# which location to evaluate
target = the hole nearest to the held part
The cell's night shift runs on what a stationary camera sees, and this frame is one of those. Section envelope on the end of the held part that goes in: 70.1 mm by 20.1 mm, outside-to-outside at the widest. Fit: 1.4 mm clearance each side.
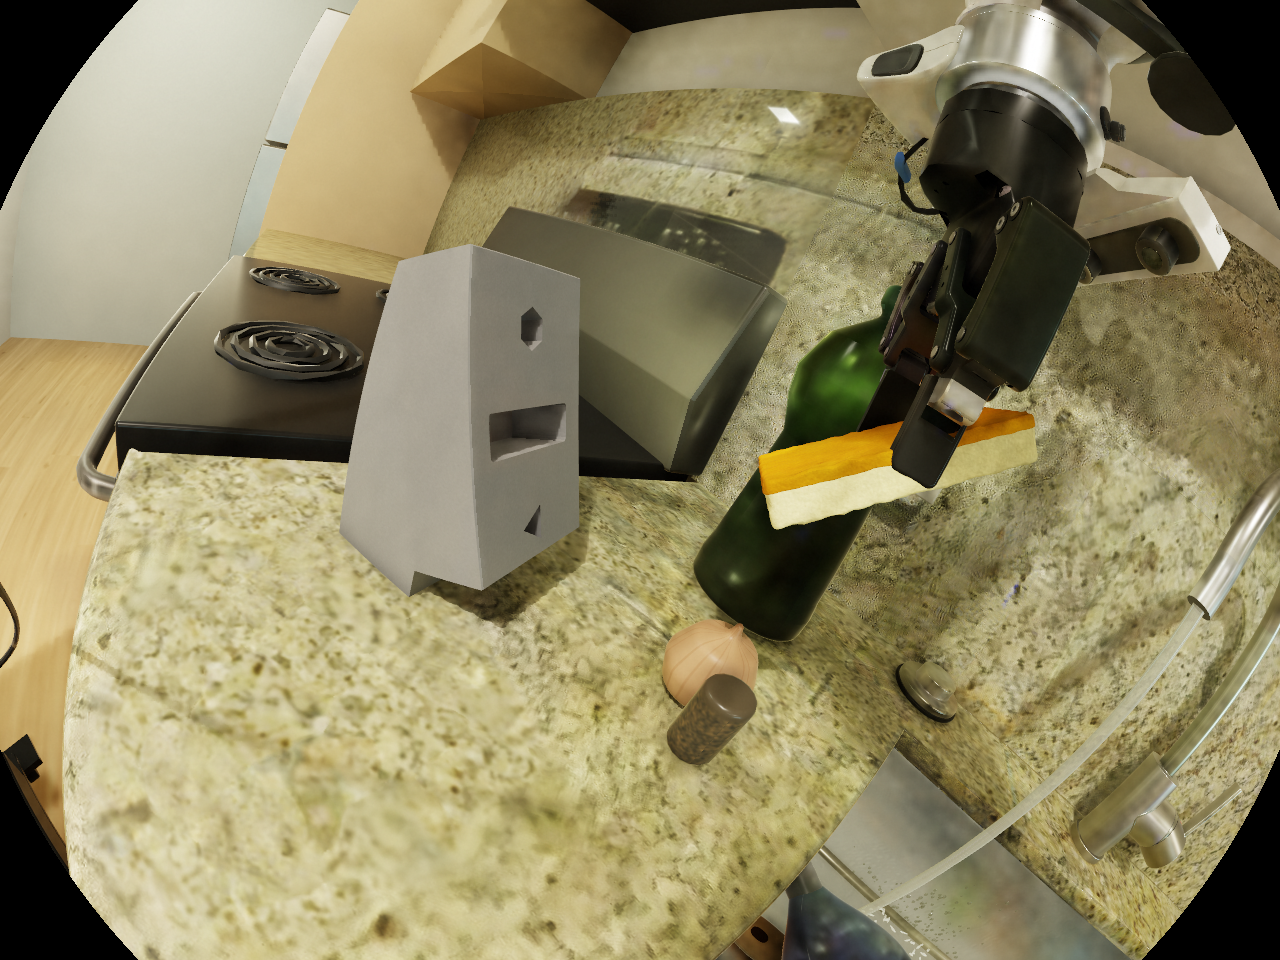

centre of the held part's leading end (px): (762, 487)
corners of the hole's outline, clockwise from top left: (488, 414), (565, 402), (566, 440), (490, 463)
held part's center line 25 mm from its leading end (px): (818, 474)
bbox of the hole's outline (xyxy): [488, 402, 566, 463]
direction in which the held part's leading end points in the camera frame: [-0.93, 0.23, 0.27]
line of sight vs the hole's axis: 57 degrees
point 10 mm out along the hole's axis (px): (548, 430)
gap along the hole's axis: 119 mm
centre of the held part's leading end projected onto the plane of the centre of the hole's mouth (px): (527, 463)
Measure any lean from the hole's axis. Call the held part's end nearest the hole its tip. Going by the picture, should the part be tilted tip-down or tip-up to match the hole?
tip-up
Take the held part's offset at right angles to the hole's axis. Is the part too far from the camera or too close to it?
Too close to the camera, by 2 mm.
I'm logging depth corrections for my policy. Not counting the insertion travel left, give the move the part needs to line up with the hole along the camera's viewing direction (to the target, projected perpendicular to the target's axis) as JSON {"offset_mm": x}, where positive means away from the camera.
{"offset_mm": 2}
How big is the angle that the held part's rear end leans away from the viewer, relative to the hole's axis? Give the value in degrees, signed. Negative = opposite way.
+4
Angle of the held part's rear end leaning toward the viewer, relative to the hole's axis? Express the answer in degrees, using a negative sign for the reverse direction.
-4
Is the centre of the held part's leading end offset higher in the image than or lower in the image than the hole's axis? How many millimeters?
lower, 18 mm
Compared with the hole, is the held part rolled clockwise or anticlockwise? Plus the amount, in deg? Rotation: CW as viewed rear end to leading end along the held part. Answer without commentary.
clockwise, 1 degree
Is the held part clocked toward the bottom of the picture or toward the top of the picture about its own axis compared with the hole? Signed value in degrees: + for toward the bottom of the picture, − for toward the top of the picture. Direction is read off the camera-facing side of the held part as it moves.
-1
